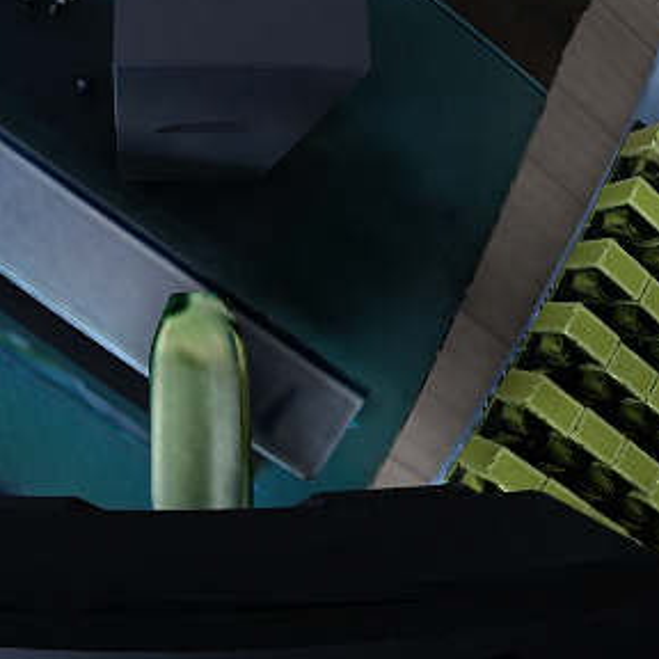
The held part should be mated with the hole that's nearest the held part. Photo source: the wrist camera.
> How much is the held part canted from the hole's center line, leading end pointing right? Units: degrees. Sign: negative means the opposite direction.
+0.8
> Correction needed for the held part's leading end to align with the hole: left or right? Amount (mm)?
4 mm right
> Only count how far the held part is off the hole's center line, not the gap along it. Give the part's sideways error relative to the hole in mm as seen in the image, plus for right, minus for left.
-4 mm
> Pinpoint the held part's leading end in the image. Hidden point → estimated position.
(198, 293)
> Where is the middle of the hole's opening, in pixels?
(214, 127)
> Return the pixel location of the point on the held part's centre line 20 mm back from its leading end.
(199, 395)
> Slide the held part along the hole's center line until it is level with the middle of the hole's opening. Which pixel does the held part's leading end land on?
(195, 121)
